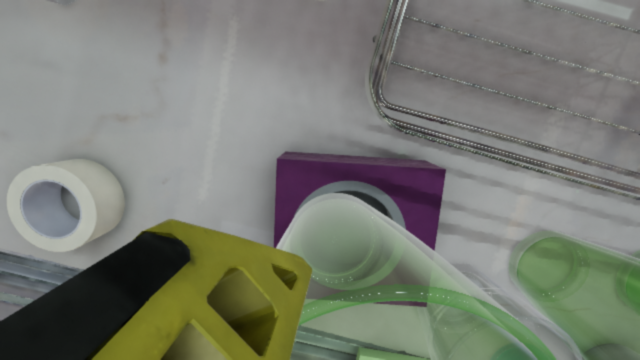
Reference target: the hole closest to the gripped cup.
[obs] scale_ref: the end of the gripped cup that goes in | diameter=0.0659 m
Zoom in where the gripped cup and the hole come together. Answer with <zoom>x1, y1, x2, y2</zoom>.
<zoom>170, 90, 440, 360</zoom>
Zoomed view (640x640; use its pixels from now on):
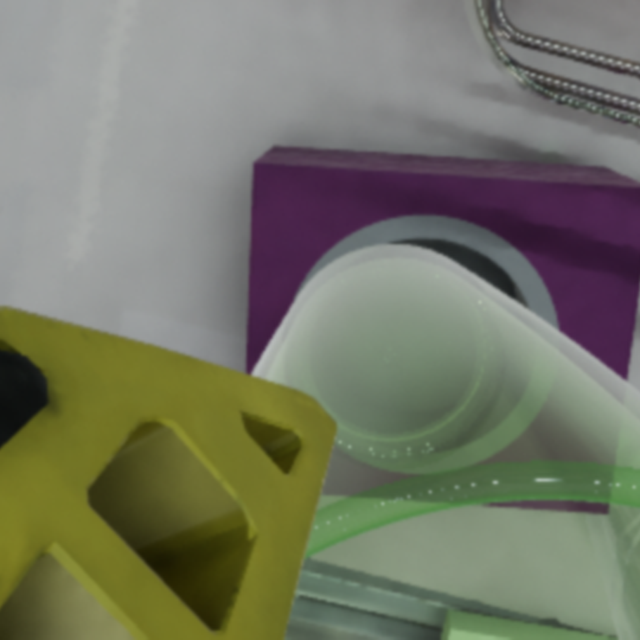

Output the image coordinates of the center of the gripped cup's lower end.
[391, 350]

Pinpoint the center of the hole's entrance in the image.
[421, 349]

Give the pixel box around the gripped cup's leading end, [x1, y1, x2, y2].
[281, 243, 500, 452]

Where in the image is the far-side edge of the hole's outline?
[434, 452]

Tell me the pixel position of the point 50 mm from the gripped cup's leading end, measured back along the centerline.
[411, 435]

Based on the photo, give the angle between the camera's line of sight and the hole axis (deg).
22°

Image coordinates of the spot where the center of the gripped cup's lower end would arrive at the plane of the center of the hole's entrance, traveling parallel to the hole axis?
[390, 331]

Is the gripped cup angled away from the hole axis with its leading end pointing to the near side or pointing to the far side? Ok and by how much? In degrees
Far side, 1°

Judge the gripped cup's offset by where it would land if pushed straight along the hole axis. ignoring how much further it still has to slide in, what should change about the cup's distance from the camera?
make it farther

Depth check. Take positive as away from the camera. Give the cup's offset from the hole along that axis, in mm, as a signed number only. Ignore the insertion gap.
-6.5

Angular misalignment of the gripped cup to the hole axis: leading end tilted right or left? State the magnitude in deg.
Left, 3°

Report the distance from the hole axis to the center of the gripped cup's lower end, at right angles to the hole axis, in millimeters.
10.6 mm
